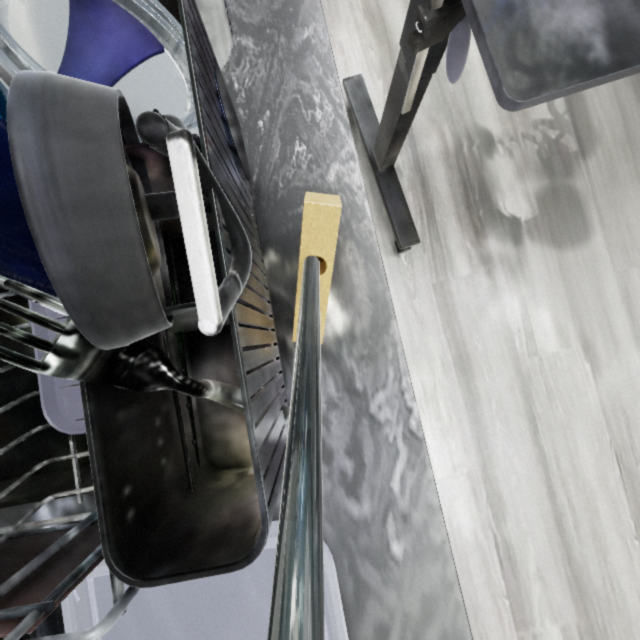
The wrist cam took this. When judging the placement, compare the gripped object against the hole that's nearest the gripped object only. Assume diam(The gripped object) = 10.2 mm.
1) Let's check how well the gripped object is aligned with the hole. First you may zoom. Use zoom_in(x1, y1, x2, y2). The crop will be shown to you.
zoom_in(280, 200, 380, 300)
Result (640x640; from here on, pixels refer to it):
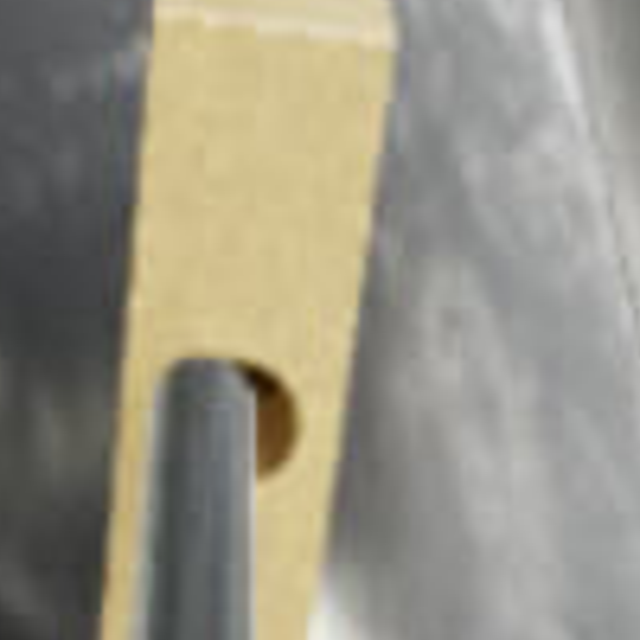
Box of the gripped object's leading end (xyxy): [152, 354, 252, 449]
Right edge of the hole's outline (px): (299, 428)
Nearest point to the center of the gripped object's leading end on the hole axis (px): (231, 435)
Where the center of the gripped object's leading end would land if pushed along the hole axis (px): (203, 392)
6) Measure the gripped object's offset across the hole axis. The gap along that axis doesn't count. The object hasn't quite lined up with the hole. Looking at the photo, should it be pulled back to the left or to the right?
It should be pulled back to the right.
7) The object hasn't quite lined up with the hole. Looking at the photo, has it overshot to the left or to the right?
It has overshot to the left.
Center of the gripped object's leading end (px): (202, 402)
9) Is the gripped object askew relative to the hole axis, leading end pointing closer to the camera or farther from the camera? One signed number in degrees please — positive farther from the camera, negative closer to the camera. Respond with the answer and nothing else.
-1
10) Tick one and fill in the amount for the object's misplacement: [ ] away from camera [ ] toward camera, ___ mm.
Toward camera, 3.3 mm
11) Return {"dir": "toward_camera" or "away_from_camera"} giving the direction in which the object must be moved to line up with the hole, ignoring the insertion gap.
{"dir": "away_from_camera"}
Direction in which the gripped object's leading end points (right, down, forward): [-0.01, -0.53, 0.85]
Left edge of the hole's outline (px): (163, 420)
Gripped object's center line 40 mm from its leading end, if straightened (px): (189, 574)
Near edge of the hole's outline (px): (235, 359)
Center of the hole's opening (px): (231, 424)
